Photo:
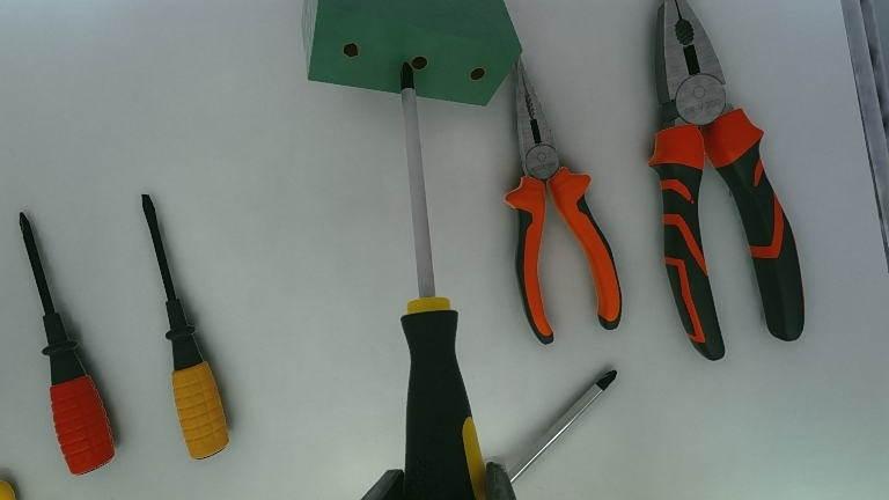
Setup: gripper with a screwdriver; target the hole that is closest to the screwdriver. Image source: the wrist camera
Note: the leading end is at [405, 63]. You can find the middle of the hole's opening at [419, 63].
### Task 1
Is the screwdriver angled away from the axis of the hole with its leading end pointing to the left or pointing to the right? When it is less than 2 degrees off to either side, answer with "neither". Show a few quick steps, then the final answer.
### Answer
Leading end at [405, 63]
50 mm back along its center line: [415, 169]
If it were straight, that would be at [428, 159]
The difference has a component of 15.6 px to the left
At about 2.53 px/mm, that's 15.6 / 2.53 = 6.2 mm
Its tail end leans asin(6.2 / 50) = 7° that way, so its leading end points to the right
Answer: right
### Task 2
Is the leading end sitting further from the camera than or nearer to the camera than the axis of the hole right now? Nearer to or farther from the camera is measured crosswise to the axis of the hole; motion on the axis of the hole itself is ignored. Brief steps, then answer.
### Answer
Leading end at [405, 63], hole at [419, 63]
Gap along the axis ≈ 0.6 mm
Pushed straight in, it lands at [405, 62]
Its miss has a component of 4.6 px nearer to the camera
Scale that way ≈ 1.85 px/mm
Offset = 4.6 / 1.85 = 2.5 mm
Answer: nearer
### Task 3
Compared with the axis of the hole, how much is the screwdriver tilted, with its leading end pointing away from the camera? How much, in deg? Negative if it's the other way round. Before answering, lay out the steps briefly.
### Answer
Leading end at [405, 63]
50 mm back along its center line: [415, 169]
If it were straight, that would be at [428, 159]
The difference has a component of 8.2 px further from the camera
At about 1.43 px/mm, that's 8.2 / 1.43 = 5.7 mm
Its tail end leans asin(5.7 / 50) = 7° that way, so its leading end points nearer to the camera
Answer: -7
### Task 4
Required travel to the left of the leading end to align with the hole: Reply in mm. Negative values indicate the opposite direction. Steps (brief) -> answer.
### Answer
Leading end at [405, 63], hole at [419, 63]
Gap along the axis ≈ 0.6 mm
Pushed straight in, it lands at [405, 62]
Its miss has a component of 13.6 px to the left
Scale that way ≈ 2.3 px/mm
Offset = 13.6 / 2.3 = 5.9 mm
Answer: -5.9
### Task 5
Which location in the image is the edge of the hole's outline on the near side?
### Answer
[417, 56]
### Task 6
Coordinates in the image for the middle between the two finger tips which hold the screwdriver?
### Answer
[443, 464]
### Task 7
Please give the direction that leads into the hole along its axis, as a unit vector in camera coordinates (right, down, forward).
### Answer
[-0.21, -0.91, 0.35]
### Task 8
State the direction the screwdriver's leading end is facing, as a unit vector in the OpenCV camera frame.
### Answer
[-0.10, -0.97, 0.23]
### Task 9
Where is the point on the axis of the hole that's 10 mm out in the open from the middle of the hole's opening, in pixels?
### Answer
[423, 80]
